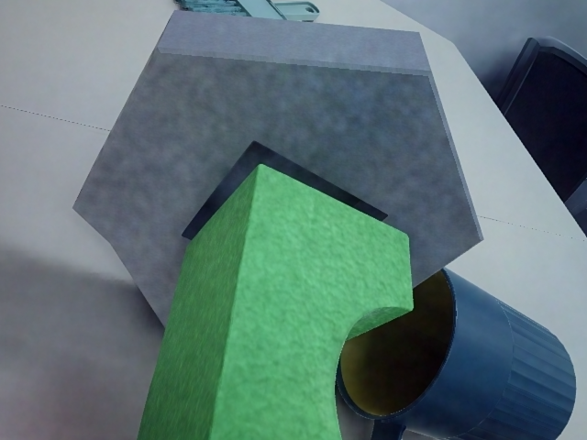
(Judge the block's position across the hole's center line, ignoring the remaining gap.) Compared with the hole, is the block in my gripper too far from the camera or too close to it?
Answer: It's too close to the camera.

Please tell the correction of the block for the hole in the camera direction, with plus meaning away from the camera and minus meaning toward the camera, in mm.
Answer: +8 mm

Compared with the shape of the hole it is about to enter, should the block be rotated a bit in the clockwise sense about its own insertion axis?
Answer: Yes

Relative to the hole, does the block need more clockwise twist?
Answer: Yes.

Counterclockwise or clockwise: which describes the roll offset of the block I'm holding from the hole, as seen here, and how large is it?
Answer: Counterclockwise, 1.5°.

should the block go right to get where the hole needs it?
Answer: no

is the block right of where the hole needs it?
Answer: yes

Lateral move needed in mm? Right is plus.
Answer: -4 mm

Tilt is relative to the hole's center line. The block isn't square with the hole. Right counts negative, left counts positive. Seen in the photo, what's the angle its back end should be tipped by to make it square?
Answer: -3.5°

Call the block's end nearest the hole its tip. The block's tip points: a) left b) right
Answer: b

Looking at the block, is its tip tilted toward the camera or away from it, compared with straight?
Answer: toward
